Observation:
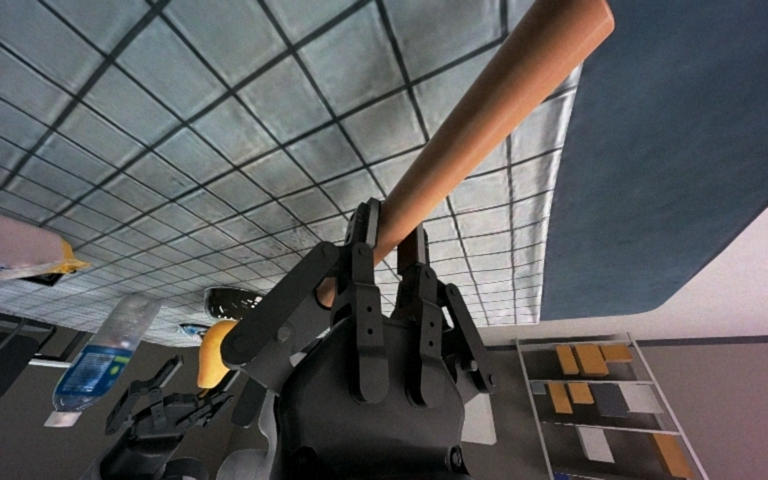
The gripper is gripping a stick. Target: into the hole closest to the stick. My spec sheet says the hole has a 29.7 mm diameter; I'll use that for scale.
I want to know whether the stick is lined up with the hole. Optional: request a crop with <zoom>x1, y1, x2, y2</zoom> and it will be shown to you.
<zoom>290, 240, 390, 340</zoom>
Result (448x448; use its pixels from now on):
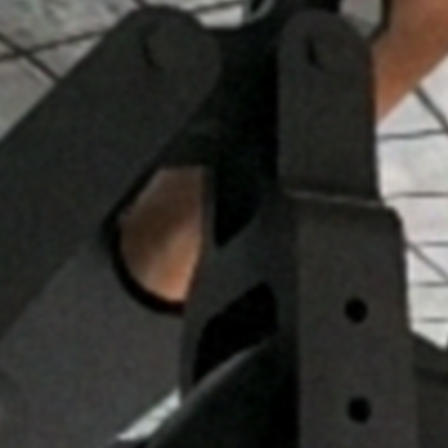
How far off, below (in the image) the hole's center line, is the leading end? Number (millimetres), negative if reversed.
-0.2
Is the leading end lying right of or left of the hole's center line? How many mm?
Left, 0.8 mm
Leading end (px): (176, 244)
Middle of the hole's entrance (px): (175, 250)
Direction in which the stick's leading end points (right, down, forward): [-0.50, 0.55, 0.67]
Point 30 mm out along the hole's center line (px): (223, 206)
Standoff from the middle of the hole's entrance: 3.0 mm
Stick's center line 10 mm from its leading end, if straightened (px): (191, 230)
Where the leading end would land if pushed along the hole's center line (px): (172, 248)
